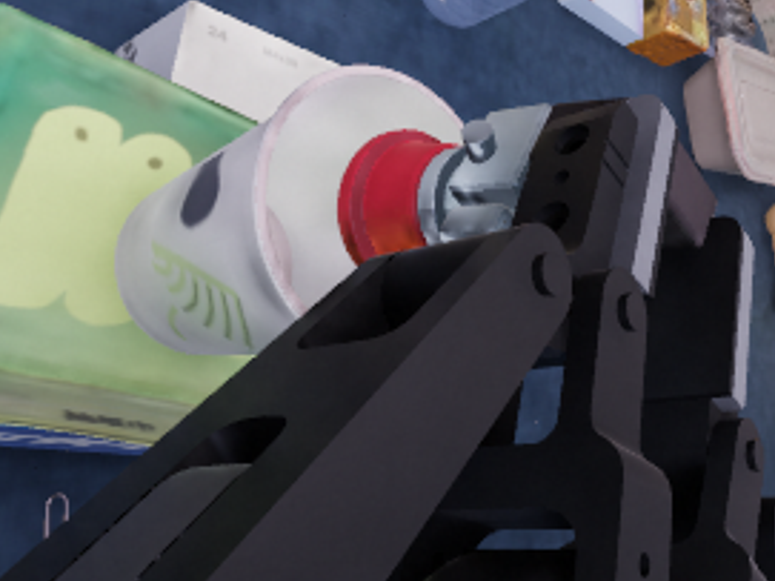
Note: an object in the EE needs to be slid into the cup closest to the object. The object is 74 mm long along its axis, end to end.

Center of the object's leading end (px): [399, 210]
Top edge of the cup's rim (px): [352, 76]
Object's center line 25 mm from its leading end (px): [477, 205]
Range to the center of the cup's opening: 20.9 cm
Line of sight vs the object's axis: 41.3°
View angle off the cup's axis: 41.3°
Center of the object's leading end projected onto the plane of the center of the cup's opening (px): [378, 216]
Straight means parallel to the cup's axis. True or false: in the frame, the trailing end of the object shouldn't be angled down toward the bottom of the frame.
True
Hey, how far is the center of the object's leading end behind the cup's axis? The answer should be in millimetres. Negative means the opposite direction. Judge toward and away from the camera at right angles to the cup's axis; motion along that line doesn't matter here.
-5
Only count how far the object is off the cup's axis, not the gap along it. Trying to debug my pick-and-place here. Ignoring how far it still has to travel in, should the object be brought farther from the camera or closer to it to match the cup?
Farther
